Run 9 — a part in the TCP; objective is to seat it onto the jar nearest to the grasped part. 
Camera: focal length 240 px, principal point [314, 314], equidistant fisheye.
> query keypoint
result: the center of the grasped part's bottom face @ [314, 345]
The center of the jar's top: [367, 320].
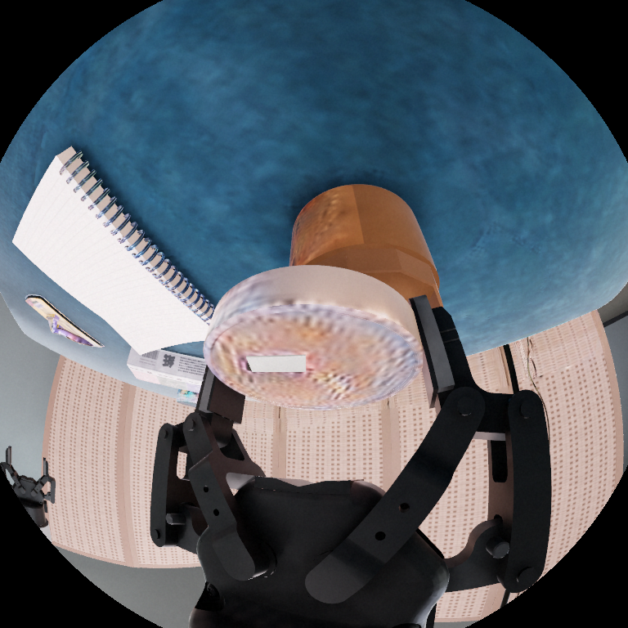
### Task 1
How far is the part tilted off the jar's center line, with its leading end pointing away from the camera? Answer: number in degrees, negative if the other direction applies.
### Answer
9.7
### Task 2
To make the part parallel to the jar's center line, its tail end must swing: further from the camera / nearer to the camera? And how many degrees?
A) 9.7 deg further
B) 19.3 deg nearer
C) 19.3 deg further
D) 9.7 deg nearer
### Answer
A
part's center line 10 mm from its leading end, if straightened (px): [313, 369]
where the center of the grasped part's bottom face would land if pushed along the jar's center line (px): [314, 309]
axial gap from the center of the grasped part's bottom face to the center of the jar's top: 18 mm
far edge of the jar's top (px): [362, 349]
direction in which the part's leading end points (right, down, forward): [0.04, -0.76, 0.64]
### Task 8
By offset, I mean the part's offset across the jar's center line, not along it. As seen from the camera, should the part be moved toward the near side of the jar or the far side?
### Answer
far
